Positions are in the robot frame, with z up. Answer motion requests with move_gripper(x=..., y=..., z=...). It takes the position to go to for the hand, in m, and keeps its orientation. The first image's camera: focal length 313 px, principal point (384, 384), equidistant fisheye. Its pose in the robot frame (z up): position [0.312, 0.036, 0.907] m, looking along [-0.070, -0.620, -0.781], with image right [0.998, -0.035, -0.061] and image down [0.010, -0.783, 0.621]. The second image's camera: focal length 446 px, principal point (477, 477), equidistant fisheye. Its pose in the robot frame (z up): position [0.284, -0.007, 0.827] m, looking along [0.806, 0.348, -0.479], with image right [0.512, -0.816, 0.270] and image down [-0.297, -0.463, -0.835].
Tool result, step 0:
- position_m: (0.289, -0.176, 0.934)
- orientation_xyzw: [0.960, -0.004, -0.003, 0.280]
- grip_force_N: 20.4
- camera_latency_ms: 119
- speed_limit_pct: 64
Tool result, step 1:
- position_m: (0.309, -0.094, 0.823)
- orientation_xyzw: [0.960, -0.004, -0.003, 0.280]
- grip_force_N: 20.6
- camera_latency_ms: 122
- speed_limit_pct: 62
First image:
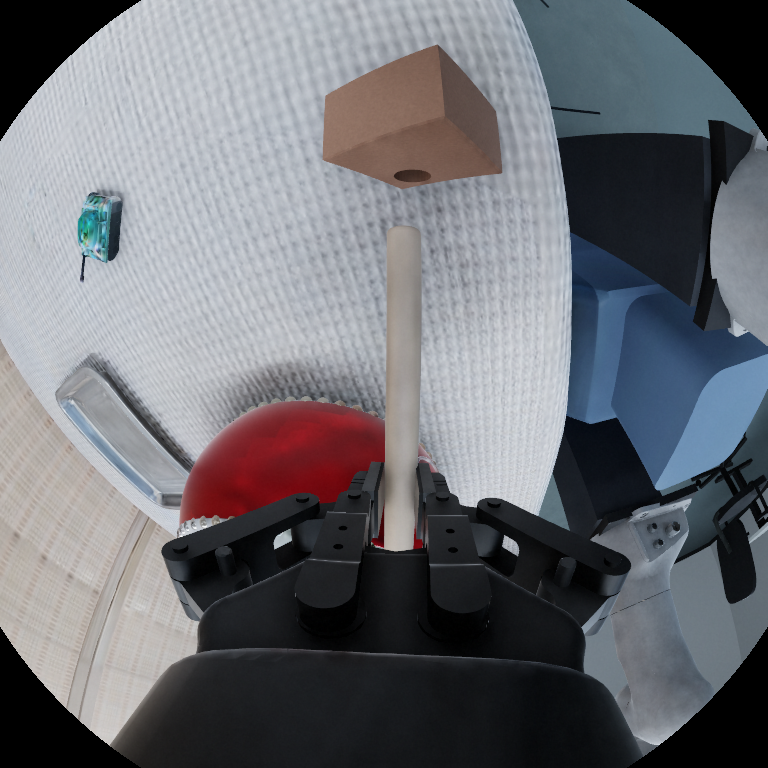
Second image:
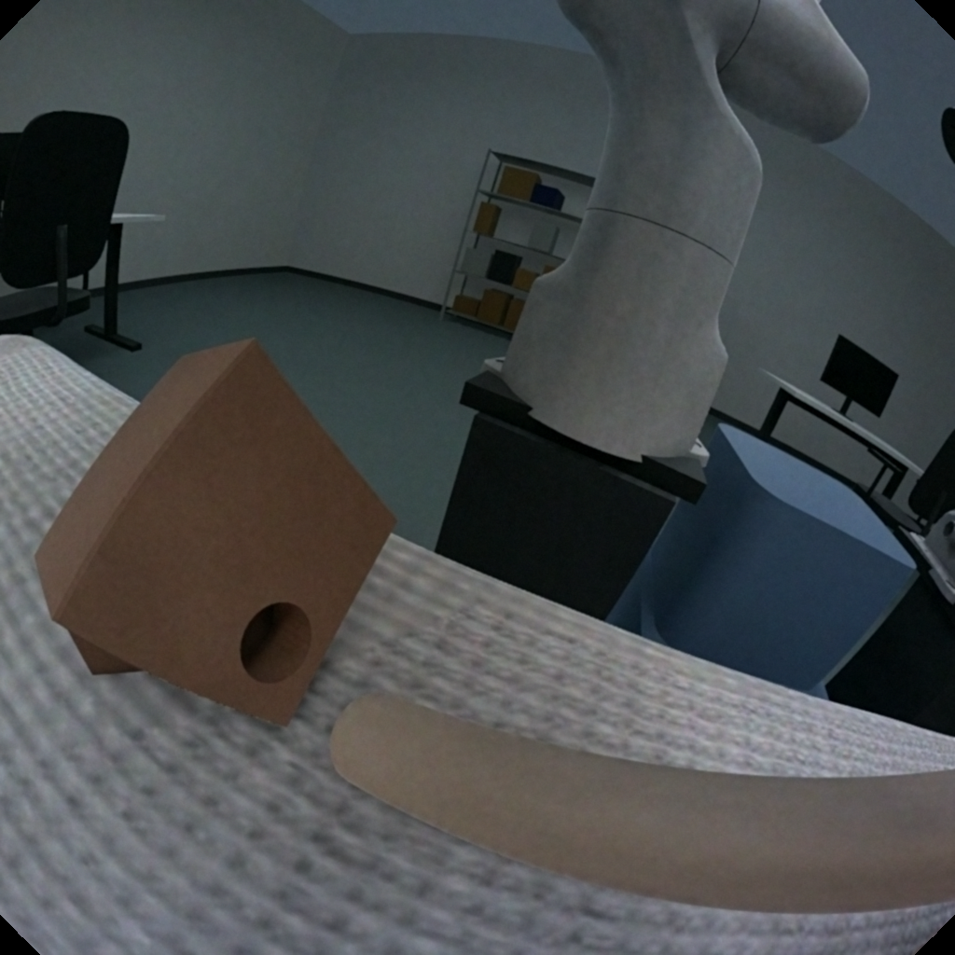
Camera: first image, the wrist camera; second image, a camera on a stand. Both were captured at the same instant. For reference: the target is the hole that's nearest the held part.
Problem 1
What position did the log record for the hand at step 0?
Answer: (0.289, -0.176, 0.934)
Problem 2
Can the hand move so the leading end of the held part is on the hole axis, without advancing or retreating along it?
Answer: move_gripper(x=0.313, y=-0.093, z=0.826)
